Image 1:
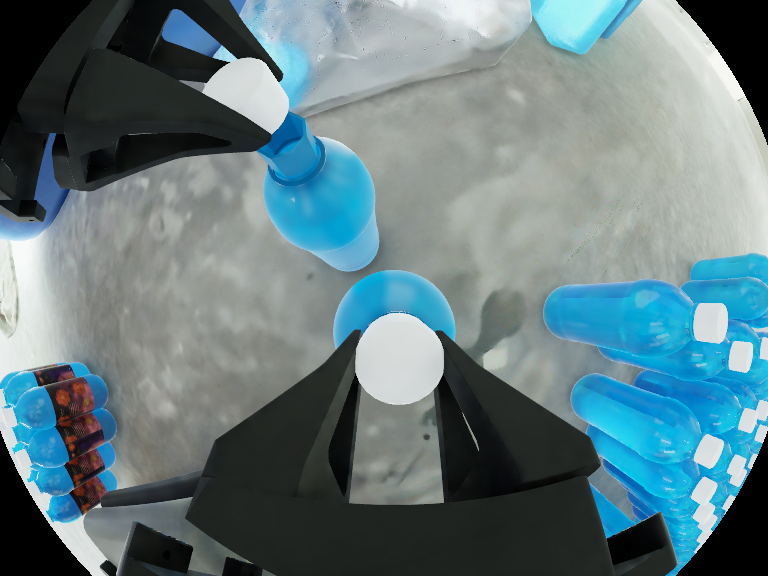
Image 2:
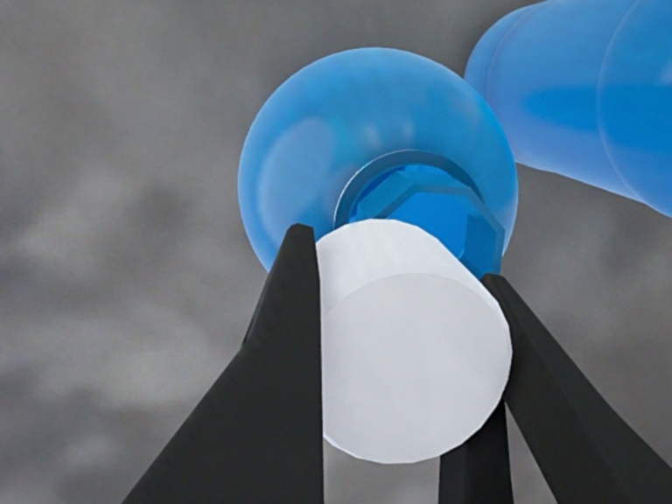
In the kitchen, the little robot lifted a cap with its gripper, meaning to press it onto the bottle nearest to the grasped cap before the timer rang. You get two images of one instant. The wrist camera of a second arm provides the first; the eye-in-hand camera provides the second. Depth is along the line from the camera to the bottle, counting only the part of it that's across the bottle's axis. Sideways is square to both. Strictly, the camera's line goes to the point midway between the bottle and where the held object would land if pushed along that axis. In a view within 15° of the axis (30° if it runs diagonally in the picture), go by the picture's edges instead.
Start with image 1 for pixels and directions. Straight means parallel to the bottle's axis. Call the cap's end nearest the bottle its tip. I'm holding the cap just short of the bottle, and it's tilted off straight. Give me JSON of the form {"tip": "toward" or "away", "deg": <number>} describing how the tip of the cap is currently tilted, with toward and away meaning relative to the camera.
{"tip": "away", "deg": 2}
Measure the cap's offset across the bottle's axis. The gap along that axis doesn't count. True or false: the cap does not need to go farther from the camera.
True
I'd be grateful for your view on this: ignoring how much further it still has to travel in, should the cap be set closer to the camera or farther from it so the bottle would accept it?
closer
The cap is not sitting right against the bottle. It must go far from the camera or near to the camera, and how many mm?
Near to the camera, by 13.1 mm.
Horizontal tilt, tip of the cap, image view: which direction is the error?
Right
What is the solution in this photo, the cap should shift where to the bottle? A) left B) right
B
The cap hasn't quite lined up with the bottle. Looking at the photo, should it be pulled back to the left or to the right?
It should be pulled back to the right.
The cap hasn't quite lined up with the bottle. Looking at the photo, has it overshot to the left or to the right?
It has overshot to the left.
